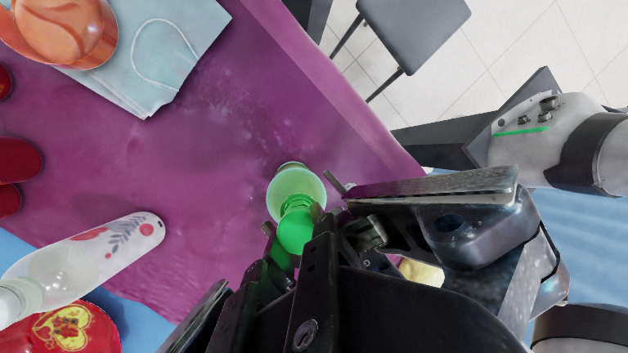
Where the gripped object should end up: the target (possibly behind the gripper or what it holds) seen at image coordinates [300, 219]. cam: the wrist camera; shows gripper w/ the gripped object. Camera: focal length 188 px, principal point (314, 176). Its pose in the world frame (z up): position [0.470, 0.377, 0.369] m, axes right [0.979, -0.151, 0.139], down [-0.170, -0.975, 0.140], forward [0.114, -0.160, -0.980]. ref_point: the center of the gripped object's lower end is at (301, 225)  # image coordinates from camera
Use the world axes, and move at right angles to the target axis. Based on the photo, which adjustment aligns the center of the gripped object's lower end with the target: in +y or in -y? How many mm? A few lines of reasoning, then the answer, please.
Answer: Move right ≈ 0.6 mm, along [1.00, 0.01, 0.00]
Move away from the camera ≈ -2.6 mm, along [0.01, -1.00, 0.00]
y: 0.6 × 0.01 + -2.6 × -1.0 = 2.6 mm
Answer: +y, 2.6 mm
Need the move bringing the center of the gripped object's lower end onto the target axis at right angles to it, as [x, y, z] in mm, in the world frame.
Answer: [0.6, 2.6, 0.0]
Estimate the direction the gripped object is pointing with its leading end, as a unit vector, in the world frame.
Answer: [0.15, -0.12, -0.98]
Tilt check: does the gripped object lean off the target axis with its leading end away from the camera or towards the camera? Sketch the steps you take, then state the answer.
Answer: Leading end at (301, 225)
10 mm back along its center line: (299, 230)
If it were straight, that would be at (302, 231)
The difference has a component of 1.7 px towards the camera
At about 1.4 px/mm, that's 1.7 / 1.4 = 1.2 mm
Its tail end leans asin(1.2 / 10) = 7° that way, so its leading end points away from the camera
Answer: Away
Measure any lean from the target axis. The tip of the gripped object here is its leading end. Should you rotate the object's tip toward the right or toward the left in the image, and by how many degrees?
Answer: Toward the left, 8°
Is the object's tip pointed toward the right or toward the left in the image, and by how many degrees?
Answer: Toward the right, 8°
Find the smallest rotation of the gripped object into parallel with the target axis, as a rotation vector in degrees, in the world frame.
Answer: [7, 8, 0]
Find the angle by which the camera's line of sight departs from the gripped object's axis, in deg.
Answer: 18 deg
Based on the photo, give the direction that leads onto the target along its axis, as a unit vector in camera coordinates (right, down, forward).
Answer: [-0.14, -0.14, 0.98]
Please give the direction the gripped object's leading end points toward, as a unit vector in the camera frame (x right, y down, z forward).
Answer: [0.03, -0.05, 1.00]
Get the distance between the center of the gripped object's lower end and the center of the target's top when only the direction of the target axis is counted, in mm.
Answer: 5.2 mm
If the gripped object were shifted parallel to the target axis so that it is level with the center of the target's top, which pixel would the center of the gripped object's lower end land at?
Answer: (300, 223)
